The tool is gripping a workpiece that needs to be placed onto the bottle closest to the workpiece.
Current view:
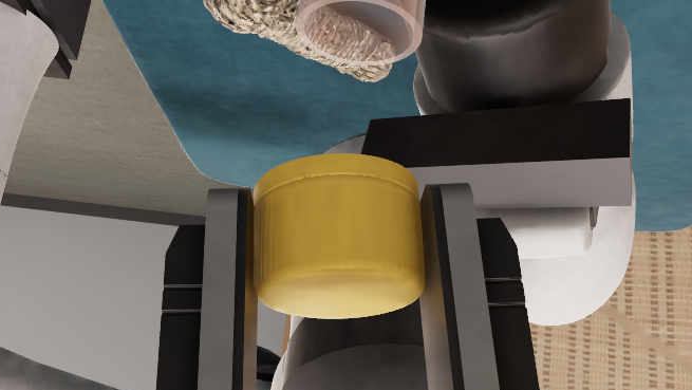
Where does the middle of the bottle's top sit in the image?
(358, 34)
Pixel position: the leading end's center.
(335, 193)
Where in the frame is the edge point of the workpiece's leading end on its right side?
(417, 192)
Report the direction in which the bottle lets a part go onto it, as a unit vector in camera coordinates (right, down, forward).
[0.13, -0.96, 0.26]
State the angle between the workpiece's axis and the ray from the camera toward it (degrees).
64.1
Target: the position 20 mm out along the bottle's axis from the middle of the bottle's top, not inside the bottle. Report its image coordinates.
(347, 126)
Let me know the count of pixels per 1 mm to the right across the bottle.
5.0
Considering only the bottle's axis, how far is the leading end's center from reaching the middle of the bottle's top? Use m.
0.034 m
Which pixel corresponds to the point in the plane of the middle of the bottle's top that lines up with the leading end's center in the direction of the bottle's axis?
(355, 33)
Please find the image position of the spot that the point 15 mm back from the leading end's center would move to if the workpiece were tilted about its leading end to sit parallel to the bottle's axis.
(326, 272)
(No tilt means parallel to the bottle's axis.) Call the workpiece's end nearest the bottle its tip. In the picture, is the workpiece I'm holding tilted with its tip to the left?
Yes
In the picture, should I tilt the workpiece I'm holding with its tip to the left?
No
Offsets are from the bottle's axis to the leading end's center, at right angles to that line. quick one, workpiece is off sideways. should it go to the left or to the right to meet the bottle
to the right
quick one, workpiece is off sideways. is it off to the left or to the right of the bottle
to the left
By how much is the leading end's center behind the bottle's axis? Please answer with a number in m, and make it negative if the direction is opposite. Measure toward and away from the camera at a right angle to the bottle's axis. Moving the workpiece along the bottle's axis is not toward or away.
0.000
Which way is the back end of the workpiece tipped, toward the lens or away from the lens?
Toward the lens
